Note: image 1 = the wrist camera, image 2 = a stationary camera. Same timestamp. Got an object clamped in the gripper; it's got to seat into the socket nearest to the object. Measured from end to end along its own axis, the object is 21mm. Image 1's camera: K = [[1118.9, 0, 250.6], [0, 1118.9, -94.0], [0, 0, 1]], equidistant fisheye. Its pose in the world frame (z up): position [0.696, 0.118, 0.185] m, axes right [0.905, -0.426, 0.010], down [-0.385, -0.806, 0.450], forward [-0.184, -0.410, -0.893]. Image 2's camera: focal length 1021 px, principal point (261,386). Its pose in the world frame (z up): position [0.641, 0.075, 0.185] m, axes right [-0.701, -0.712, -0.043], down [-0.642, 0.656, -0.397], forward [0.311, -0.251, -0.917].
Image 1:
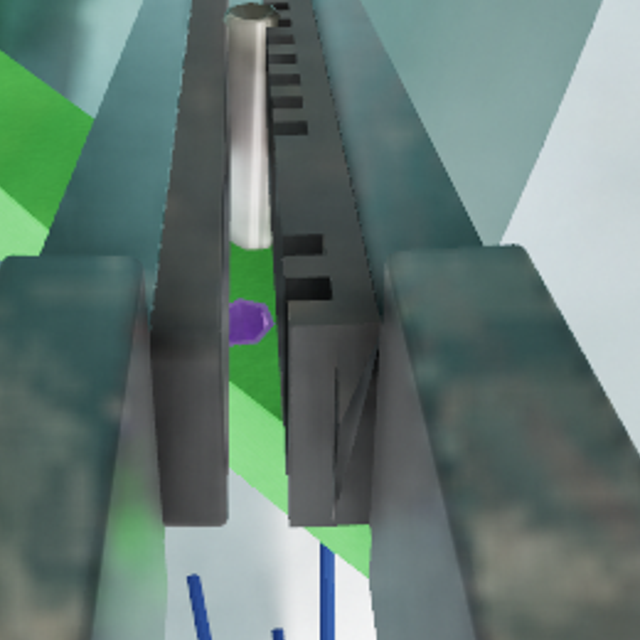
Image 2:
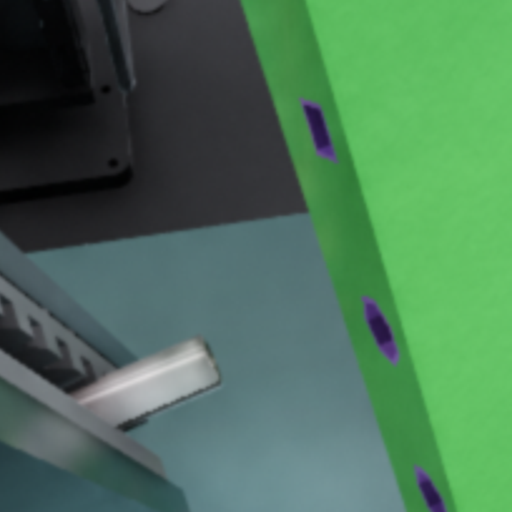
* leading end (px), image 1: (254,237)
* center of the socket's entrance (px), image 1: (241,322)
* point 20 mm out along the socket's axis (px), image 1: (213,163)
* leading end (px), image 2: (212,359)
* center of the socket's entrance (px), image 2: (380,330)
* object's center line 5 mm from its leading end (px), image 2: (152,385)
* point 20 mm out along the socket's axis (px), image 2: (148,436)
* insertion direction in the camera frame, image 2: [0.90, -0.41, 0.14]
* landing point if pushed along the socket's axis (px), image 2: (366,290)
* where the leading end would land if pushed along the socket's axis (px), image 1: (270,337)

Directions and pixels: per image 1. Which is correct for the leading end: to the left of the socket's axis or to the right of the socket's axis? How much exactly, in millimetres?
right, 2.4 mm

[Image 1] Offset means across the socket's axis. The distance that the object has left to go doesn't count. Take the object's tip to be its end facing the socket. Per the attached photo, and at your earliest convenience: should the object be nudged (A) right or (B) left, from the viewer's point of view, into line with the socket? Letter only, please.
B

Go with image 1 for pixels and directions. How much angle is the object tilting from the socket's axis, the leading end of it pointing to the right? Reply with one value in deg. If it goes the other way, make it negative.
-6

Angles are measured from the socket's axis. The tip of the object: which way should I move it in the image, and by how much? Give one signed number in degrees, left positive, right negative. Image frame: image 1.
-6°

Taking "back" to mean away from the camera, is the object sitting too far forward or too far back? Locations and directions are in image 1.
too far forward

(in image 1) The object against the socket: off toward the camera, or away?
toward the camera

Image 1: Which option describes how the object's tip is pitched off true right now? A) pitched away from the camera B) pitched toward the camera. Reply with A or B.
B

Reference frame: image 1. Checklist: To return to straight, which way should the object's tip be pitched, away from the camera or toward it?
The tip should be pitched 9° away from the camera.
